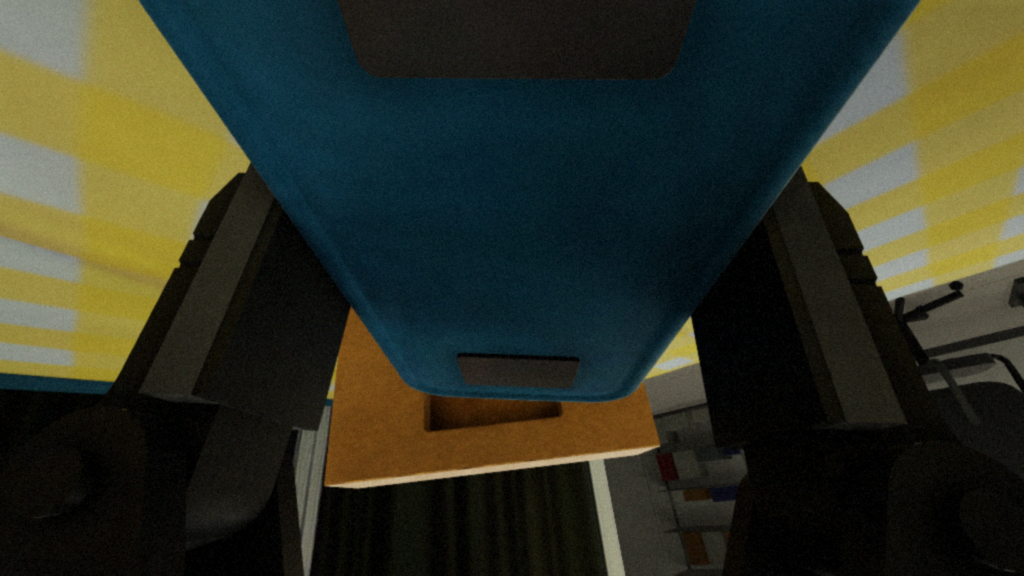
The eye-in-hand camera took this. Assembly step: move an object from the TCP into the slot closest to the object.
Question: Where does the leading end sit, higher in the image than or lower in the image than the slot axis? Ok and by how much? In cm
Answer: Lower, 0.59 cm

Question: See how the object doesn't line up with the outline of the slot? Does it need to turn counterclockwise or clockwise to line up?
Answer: counterclockwise

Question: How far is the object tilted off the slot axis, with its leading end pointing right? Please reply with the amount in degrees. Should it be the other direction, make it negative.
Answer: 0.3

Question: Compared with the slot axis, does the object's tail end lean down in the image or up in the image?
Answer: Up

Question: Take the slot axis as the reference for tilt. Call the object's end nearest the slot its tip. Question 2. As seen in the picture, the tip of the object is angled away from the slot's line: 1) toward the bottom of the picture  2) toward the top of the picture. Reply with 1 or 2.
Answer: 1

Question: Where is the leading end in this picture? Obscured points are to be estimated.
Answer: (519, 360)

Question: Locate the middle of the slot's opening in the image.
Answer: (491, 394)

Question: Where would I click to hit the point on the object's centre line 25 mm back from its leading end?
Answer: (519, 314)

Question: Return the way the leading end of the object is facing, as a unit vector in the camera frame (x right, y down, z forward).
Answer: [0.02, 0.55, 0.83]

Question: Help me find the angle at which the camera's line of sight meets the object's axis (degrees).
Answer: 23.2°

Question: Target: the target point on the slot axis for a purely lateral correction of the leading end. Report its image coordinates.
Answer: (478, 339)

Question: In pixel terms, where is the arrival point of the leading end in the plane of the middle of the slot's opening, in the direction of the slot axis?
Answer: (519, 408)

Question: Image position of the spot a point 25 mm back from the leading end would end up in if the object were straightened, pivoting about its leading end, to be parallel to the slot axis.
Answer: (520, 323)
